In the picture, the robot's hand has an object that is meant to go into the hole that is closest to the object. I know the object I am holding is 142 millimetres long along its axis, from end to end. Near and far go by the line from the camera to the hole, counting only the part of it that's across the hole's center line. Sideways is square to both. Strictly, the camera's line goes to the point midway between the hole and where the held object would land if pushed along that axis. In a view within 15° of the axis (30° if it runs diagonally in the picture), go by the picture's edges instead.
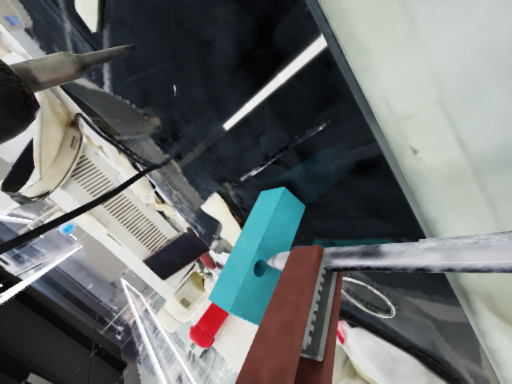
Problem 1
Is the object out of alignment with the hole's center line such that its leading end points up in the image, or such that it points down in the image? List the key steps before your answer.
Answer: Leading end at x=266, y=262
50 mm back along its center line: x=329, y=259
If it were straight, that would be at x=331, y=275
The difference has a component of 16.1 px up in the image
At about 2.13 px/mm, that's 16.1 / 2.13 = 7.6 mm
Its back end leans asin(7.6 / 50) = 9° that way, so its leading end points down in the image
Final answer: Down

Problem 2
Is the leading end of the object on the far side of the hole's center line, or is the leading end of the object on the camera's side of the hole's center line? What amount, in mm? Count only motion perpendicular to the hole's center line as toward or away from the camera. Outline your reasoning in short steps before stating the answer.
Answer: Leading end at x=266, y=262, hole at x=260, y=268
Gap along the axis ≈ 2.7 mm
Pushed straight in, it lands at x=264, y=261
Its miss has a component of 3.0 px away from the camera
Scale that way ≈ 1.17 px/mm
Offset = 3.0 / 1.17 = 2.6 mm
Final answer: Far side, 2.6 mm
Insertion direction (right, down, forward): [-0.58, 0.13, 0.80]
